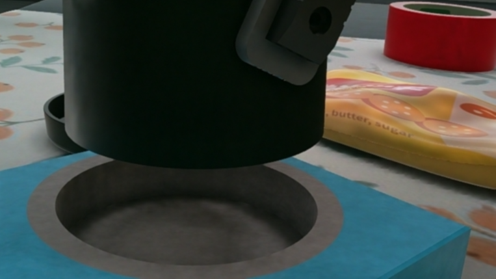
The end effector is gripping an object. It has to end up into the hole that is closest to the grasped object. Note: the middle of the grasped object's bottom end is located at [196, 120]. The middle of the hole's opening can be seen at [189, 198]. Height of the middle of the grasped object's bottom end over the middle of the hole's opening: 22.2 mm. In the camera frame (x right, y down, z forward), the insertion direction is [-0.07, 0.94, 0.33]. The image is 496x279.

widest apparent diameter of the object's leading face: 259 px
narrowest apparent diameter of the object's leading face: 81 px
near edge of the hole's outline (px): [185, 265]
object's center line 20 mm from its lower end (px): [197, 55]
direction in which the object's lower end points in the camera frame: [-0.04, 0.94, 0.33]
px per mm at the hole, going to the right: 3.3
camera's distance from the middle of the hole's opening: 19.1 cm
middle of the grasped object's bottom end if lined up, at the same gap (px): [192, 128]
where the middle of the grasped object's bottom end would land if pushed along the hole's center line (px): [193, 188]
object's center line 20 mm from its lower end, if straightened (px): [199, 55]
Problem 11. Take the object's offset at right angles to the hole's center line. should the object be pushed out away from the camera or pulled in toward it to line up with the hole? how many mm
pulled in toward the camera, 7.7 mm
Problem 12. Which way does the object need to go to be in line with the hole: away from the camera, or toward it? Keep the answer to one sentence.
It needs to go toward the camera.
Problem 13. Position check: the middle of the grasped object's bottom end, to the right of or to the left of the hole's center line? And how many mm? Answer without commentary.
1.3 mm right
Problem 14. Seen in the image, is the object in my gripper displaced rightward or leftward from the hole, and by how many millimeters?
Rightward, 1.3 mm
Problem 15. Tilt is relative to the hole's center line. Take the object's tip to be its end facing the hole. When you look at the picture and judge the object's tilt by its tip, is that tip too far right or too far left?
The tip is too far right.
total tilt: 1.6°
